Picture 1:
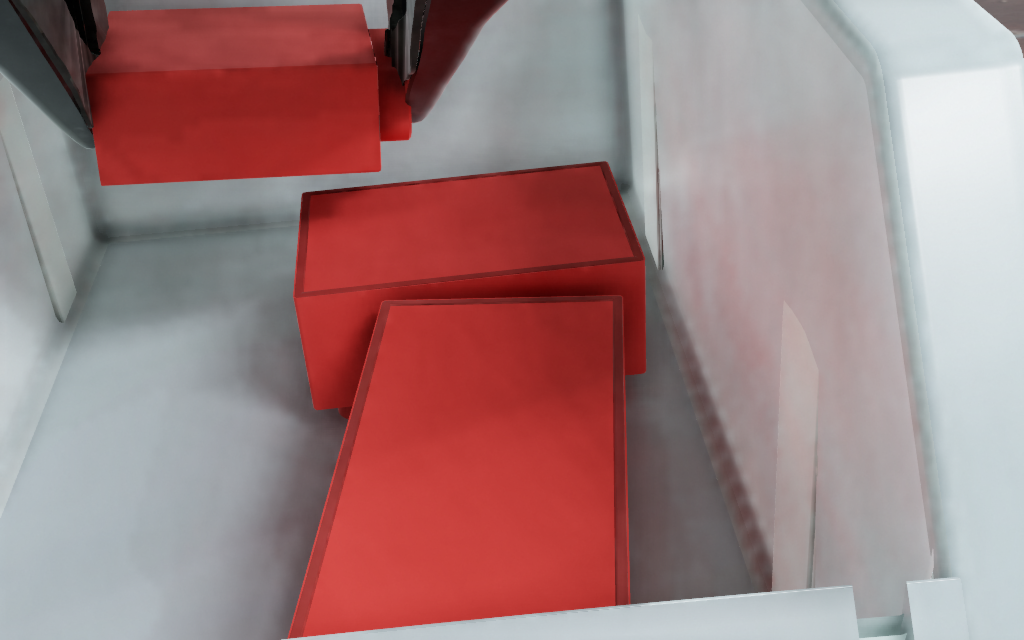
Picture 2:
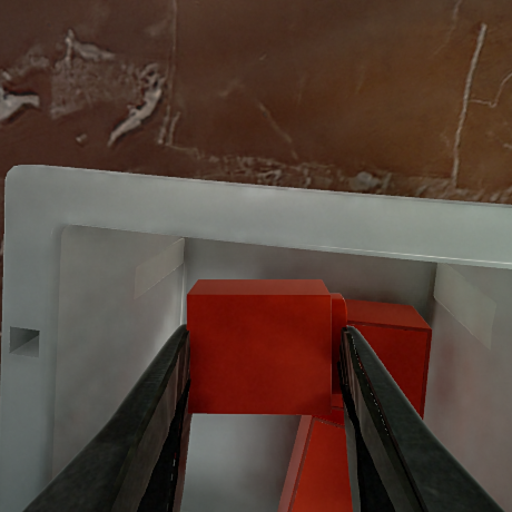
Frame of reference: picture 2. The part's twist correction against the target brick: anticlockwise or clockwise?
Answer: The twist correction is clockwise.
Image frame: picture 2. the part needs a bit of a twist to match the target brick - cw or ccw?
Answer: cw
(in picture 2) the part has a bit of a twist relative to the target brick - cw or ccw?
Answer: ccw
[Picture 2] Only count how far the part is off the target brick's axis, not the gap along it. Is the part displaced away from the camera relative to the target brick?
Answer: No
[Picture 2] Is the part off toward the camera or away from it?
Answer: toward
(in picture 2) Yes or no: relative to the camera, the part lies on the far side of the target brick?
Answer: No
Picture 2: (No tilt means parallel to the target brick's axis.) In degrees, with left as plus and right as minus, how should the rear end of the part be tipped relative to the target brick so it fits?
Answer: +5.1°
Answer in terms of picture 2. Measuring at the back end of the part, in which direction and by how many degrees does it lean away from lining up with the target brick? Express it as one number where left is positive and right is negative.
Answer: -5.1°
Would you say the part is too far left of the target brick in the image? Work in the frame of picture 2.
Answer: Yes
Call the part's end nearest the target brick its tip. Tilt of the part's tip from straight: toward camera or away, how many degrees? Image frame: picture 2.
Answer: Away, 2.9°
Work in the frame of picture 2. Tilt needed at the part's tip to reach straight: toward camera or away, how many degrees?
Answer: Toward, 2.9°
